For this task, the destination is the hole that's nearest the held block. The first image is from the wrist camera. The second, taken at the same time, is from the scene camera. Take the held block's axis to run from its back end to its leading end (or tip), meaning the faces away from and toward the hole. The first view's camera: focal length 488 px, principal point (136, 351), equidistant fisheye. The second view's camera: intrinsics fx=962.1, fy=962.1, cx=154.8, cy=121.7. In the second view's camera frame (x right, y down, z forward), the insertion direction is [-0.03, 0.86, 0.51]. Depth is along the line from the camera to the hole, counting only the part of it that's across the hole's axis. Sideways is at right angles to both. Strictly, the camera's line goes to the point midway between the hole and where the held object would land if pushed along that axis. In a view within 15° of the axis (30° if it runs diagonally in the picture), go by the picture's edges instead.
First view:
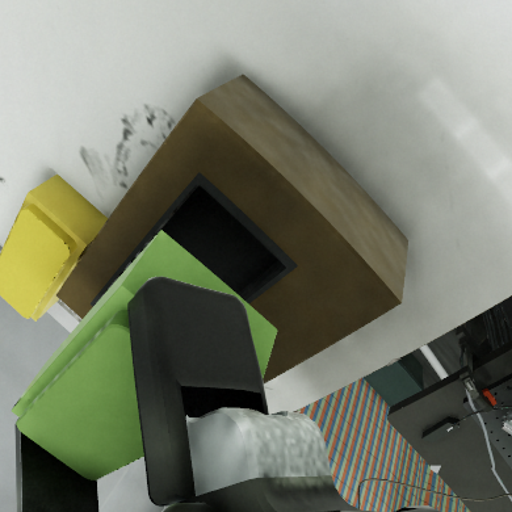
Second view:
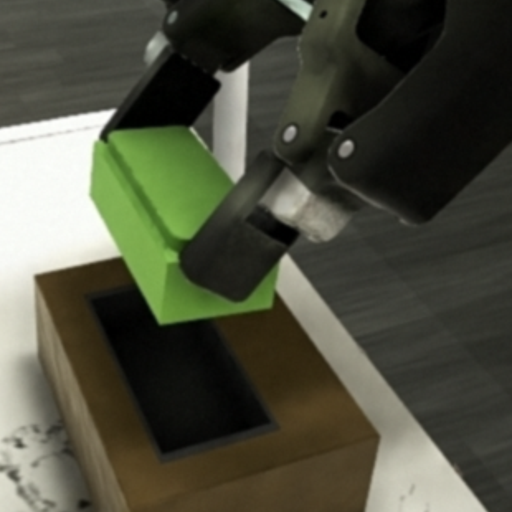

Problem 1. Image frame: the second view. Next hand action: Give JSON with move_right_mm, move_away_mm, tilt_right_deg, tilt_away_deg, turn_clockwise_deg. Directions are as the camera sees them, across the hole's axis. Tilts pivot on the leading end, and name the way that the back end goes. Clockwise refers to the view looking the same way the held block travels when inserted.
{"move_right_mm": 1.7, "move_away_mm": -8.4, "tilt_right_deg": -4, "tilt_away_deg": -4, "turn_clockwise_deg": -1}
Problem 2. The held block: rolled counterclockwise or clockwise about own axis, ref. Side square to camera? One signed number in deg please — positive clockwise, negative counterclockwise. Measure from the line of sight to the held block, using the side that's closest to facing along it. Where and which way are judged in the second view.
-25
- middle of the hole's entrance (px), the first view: (178, 287)
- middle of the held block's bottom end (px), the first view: (141, 349)
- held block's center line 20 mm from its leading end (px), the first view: (107, 408)
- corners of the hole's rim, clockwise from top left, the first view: (197, 183), (286, 267), (163, 363), (96, 302)
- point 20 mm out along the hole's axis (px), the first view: (147, 325)
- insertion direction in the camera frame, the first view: [0.48, -0.62, 0.61]
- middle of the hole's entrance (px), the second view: (174, 356)
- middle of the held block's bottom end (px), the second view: (173, 247)
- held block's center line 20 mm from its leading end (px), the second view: (181, 187)
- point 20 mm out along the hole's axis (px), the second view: (176, 306)
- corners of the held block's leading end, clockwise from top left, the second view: (88, 195), (184, 185), (271, 308), (159, 325)
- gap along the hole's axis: 34.6 mm
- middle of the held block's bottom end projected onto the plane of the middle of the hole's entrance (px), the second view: (169, 336)
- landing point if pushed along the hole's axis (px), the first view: (197, 276)
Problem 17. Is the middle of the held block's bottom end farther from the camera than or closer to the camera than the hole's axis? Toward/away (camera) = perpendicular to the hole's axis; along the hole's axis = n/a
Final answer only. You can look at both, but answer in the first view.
closer
